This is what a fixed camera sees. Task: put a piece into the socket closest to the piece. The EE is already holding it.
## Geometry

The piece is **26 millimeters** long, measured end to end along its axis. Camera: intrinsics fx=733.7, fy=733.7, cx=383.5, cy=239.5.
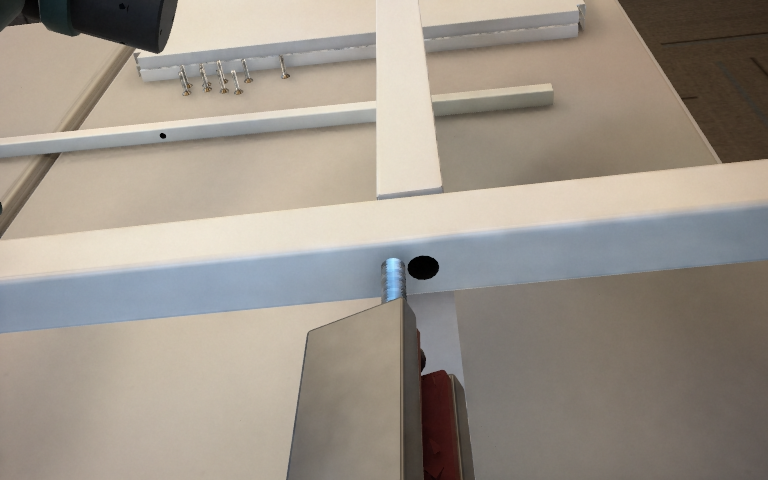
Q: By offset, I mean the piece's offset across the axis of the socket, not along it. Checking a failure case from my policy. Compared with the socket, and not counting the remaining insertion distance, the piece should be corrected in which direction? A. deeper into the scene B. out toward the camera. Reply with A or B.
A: A

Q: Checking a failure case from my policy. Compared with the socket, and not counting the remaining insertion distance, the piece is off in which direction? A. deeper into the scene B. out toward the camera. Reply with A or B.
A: B

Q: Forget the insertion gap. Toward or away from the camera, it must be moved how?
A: Away from the camera

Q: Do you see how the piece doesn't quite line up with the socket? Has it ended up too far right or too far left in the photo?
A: It's ended up too far left.

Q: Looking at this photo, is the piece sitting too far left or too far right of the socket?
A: It's sitting too far left.

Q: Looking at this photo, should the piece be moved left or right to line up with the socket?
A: It should be moved right.
